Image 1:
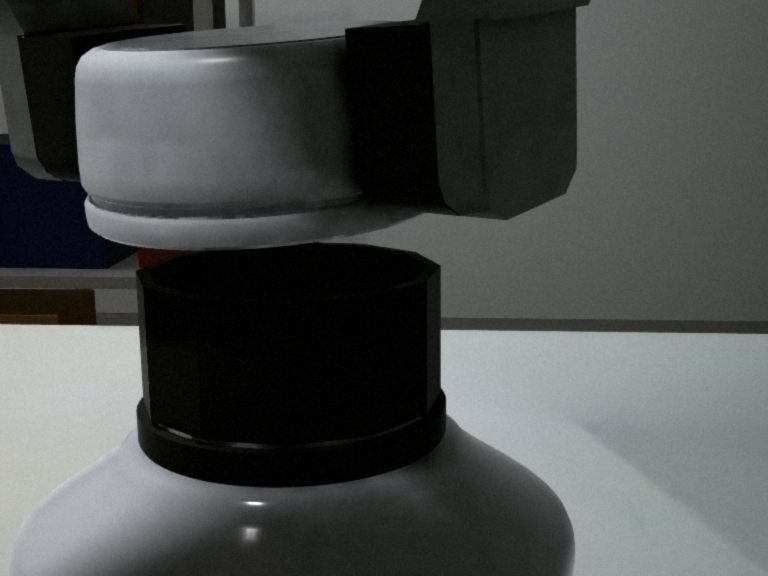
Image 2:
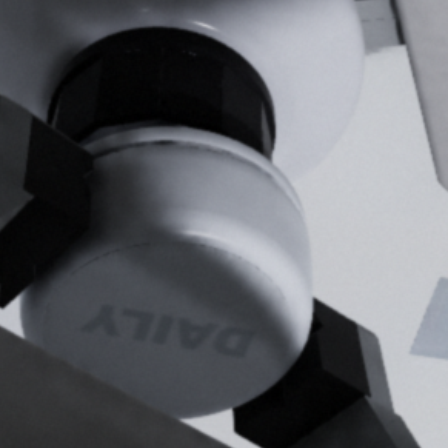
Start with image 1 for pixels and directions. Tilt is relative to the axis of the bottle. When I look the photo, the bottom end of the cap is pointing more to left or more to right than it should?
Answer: right

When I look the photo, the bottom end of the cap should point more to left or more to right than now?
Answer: left

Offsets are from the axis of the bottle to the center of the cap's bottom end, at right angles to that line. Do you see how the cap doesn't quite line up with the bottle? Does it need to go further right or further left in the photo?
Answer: It needs to go further right.

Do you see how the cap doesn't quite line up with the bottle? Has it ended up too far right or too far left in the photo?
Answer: It's ended up too far left.

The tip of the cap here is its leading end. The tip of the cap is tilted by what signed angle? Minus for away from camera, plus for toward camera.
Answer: -4°
